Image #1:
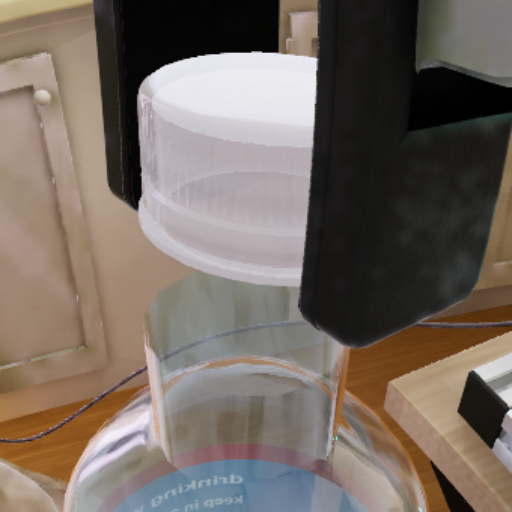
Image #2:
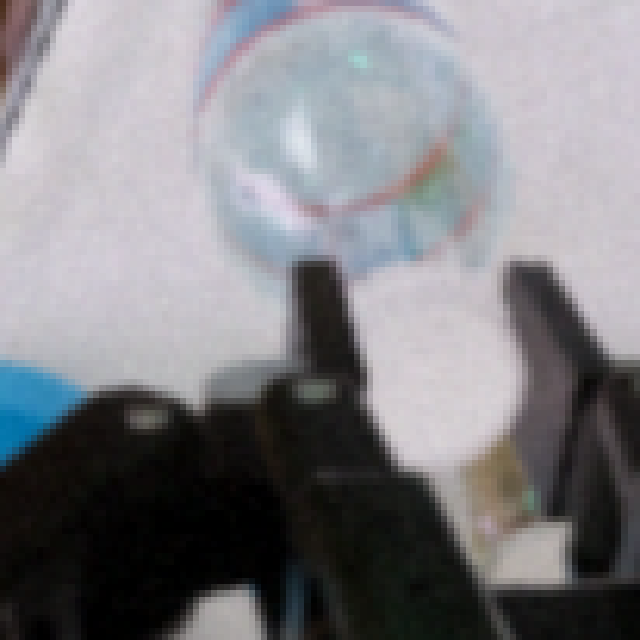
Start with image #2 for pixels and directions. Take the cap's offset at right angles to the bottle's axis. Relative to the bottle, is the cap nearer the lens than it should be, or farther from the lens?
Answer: Nearer
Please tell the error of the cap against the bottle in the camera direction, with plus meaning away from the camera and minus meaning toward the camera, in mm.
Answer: -3.0 mm
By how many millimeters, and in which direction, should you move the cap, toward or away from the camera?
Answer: 3.0 mm away from the camera
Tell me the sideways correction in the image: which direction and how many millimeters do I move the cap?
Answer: Left, 1.8 mm
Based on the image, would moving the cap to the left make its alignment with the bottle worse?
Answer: No
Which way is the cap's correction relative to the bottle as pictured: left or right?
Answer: Left
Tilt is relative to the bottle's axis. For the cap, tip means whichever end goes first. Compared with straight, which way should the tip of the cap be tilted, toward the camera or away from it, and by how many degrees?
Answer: Toward the camera, 6°
